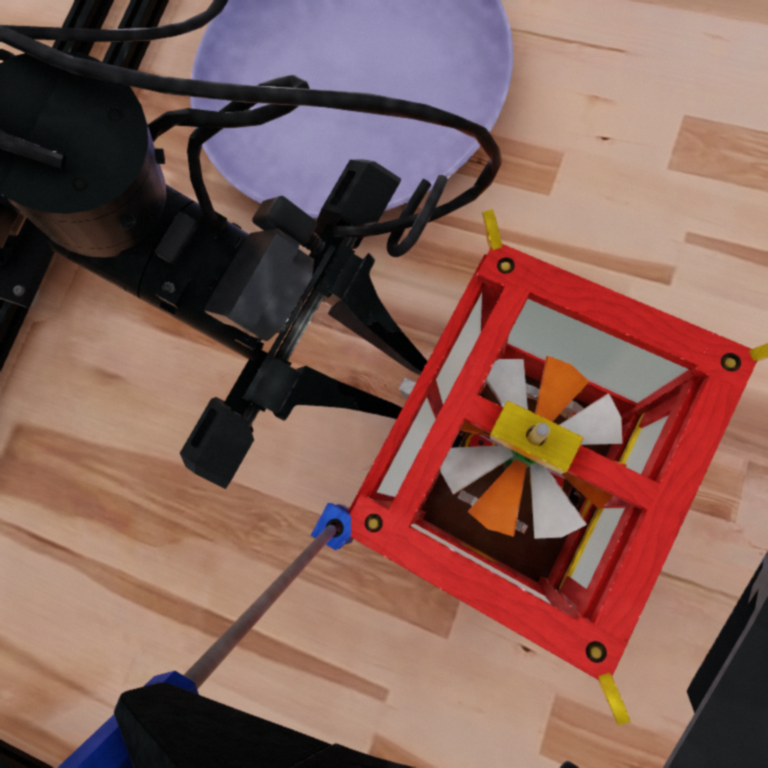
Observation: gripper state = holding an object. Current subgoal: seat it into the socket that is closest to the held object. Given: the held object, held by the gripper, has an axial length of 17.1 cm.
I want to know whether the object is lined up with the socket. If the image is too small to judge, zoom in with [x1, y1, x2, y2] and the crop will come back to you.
[280, 470, 380, 570]
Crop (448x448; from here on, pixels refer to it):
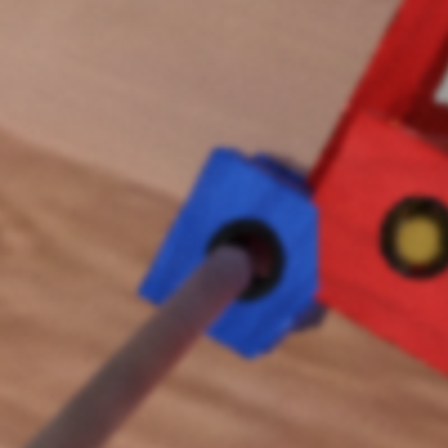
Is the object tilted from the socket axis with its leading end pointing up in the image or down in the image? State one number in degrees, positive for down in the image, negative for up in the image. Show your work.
Leading end at (237, 259)
30 mm back along its center line: (148, 356)
If it were straight, that would be at (156, 270)
The difference has a component of 86.3 px down in the image
At about 12.24 px/mm, that's 86.3 / 12.24 = 7.1 mm
Its rear end leans asin(7.1 / 30) = 14° that way, so its leading end points up in the image
Answer: -14
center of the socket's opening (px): (245, 260)
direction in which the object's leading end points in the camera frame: [0.17, -0.03, 0.99]
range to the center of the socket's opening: 26.7 cm
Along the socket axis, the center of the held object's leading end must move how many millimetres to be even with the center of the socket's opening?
Hard to tell from nearly end-on: probably 0 to 22 mm. A side view would help.
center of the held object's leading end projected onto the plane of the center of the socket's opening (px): (246, 258)
